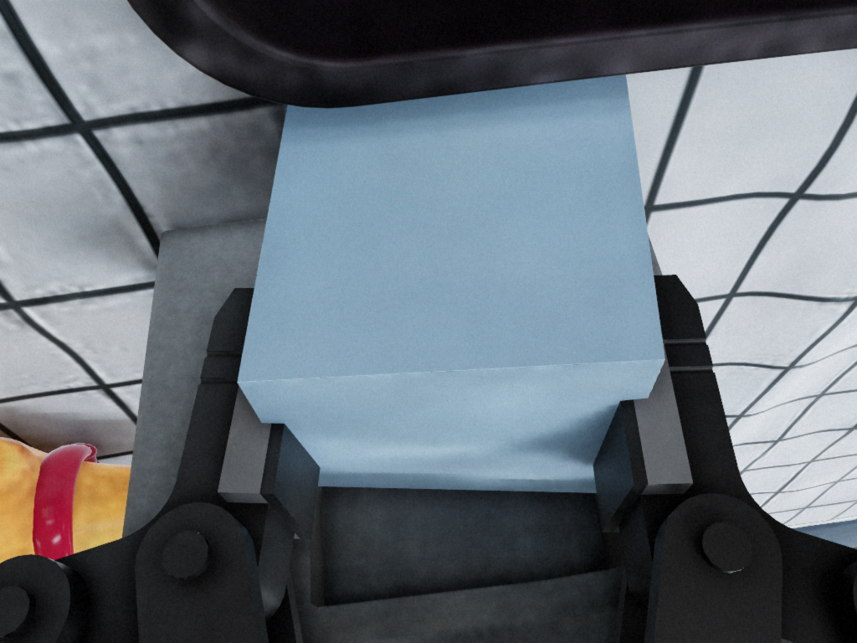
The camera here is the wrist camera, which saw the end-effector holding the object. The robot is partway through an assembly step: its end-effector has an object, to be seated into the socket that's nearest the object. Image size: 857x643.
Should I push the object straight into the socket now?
No. Tilt the object's rear end 4 deg away from the viewer, pivoting on its leading end. Turn it 8 deg anticlockwise, as seen from its rear end. Shift the object 14.5 mm toward the viewer. Then guide it straight in.

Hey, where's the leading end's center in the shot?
[453, 352]

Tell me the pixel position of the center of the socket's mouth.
[452, 435]

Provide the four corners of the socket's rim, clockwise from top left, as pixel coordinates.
[306, 326], [564, 300], [633, 570], [310, 608]

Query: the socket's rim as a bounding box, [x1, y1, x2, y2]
[306, 300, 633, 608]

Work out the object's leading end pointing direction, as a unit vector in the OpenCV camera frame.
[0.03, 0.47, 0.88]

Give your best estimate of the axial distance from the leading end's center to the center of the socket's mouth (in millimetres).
4.6 mm

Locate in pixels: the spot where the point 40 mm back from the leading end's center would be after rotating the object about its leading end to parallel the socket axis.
[456, 206]

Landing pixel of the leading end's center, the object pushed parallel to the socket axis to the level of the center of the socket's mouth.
[453, 364]

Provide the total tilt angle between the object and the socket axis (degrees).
4 deg
